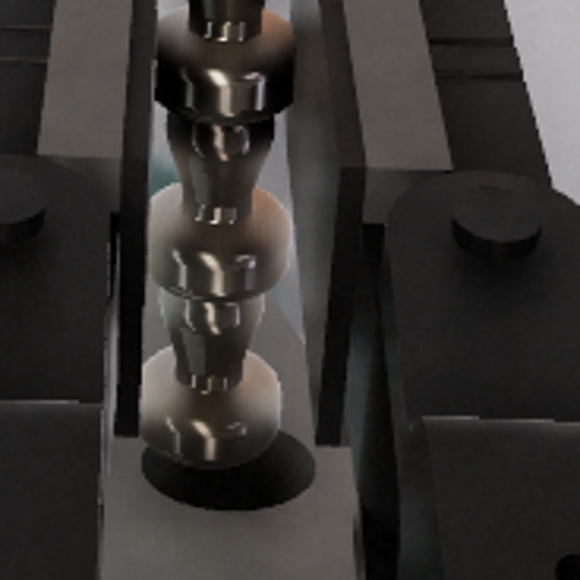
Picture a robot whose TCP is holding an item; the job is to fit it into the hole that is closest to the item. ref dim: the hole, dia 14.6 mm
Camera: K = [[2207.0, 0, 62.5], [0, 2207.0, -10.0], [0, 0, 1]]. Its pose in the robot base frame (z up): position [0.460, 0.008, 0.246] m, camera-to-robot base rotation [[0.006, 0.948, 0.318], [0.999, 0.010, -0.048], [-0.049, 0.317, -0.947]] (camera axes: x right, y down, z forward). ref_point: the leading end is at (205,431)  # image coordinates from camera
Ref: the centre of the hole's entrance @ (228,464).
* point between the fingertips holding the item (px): (228,45)
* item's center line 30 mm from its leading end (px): (220,111)
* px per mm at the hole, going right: 12.1
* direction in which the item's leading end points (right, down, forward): [-0.01, 0.90, 0.44]
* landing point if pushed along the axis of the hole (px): (205,473)
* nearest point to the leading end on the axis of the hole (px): (229,423)

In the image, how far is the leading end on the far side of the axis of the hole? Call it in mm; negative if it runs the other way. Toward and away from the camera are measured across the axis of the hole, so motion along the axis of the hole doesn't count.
-1.6

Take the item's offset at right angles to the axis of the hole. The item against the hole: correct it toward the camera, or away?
away

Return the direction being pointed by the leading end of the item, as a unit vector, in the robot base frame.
[0.99, -0.02, -0.13]

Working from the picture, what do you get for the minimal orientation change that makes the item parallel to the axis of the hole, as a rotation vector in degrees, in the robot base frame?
[0, -7, 1]

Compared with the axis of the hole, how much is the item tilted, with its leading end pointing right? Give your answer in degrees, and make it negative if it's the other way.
-1.4

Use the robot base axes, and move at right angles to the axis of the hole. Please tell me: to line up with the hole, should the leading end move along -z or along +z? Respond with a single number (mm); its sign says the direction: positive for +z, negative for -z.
-1.5

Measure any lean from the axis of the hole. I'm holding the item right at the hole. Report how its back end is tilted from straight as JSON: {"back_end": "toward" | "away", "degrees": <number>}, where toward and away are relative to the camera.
{"back_end": "toward", "degrees": 7.2}

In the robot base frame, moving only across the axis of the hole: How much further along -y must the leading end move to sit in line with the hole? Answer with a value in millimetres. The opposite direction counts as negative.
-1.9
